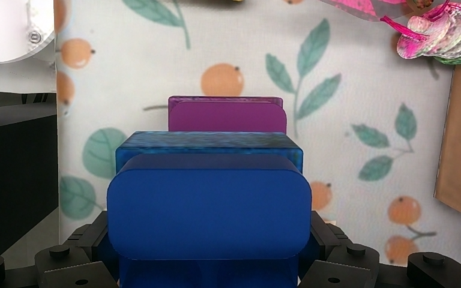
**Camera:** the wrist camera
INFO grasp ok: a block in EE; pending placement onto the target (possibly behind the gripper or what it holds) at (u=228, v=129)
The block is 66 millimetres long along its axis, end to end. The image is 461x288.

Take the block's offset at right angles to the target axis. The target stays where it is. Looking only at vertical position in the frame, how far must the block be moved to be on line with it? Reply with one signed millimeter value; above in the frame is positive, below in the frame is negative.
+28 mm

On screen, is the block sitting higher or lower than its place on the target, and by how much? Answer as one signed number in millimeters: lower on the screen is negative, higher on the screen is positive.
-28 mm

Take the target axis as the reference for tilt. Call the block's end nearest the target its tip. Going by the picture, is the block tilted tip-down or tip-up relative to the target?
tip-up

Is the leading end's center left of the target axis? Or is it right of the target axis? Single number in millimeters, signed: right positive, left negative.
-10

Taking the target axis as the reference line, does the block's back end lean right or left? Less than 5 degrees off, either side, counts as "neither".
neither
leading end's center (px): [209, 205]
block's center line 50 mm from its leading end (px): [209, 255]
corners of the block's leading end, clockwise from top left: [132, 130], [286, 132], [280, 273], [136, 274]
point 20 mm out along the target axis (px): [230, 134]
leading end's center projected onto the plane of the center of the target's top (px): [208, 185]
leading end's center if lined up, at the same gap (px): [233, 139]
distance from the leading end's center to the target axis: 30 mm
